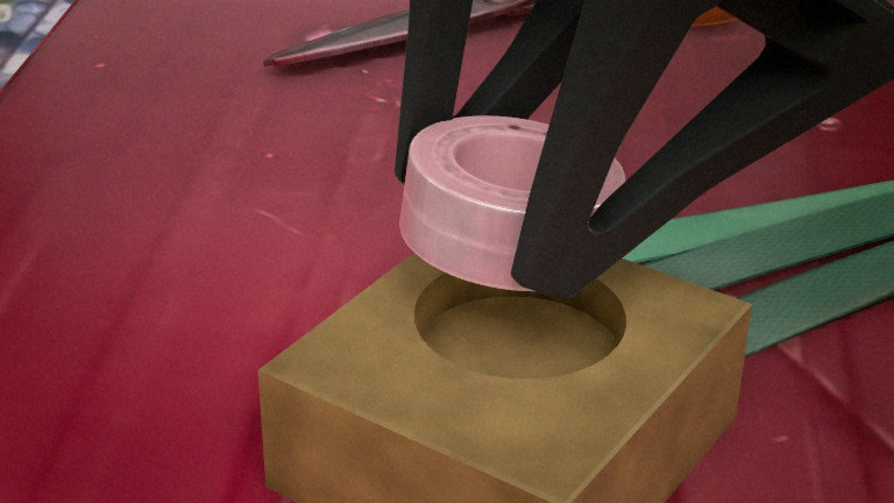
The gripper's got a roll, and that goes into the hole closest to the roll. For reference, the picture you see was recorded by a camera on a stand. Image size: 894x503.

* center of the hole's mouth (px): (519, 314)
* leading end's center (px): (504, 237)
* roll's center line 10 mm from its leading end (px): (512, 191)
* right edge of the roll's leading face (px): (610, 252)
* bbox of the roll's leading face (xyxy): [399, 188, 609, 291]
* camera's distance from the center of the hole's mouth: 30.1 cm

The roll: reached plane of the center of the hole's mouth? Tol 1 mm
no
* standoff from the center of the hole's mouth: 17.3 mm
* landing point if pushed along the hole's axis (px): (502, 310)
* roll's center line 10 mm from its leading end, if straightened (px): (506, 192)

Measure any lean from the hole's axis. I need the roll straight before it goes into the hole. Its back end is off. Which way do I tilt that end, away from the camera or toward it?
Toward the camera.

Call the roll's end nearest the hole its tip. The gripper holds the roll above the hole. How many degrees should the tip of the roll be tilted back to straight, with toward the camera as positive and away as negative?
-4°

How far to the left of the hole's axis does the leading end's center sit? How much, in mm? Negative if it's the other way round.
3.6

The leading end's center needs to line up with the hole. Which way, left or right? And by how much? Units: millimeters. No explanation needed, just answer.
right, 3.6 mm

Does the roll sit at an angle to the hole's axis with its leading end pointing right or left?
left

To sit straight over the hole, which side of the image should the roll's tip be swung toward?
Right

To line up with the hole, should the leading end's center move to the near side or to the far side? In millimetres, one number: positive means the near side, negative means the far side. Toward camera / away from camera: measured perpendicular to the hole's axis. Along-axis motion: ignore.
1.2
